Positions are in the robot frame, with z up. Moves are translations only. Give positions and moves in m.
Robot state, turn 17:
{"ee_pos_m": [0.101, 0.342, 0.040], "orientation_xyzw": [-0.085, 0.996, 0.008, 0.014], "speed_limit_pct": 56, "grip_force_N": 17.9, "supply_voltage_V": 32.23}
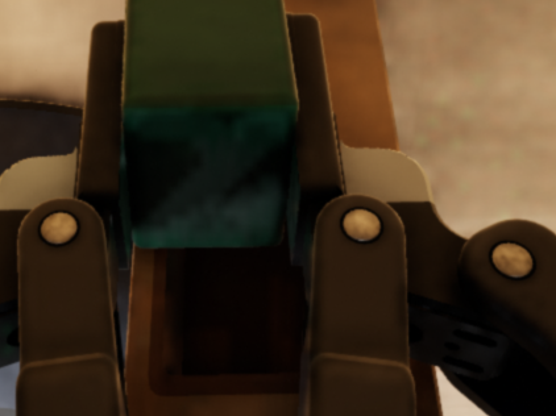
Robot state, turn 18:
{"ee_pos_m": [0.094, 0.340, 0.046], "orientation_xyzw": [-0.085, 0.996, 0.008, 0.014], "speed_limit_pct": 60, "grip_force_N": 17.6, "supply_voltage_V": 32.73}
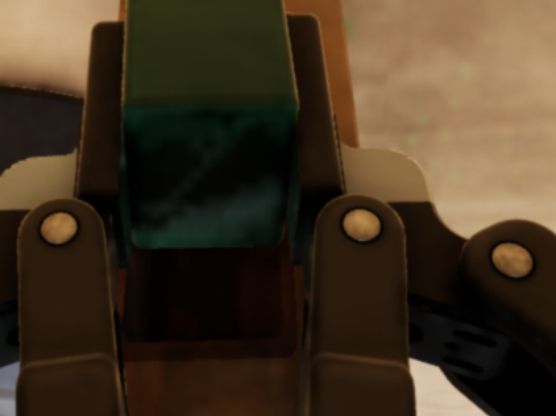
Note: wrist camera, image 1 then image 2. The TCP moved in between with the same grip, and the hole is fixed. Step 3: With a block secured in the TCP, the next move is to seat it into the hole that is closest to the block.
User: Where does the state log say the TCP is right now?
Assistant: [0.094, 0.340, 0.046]
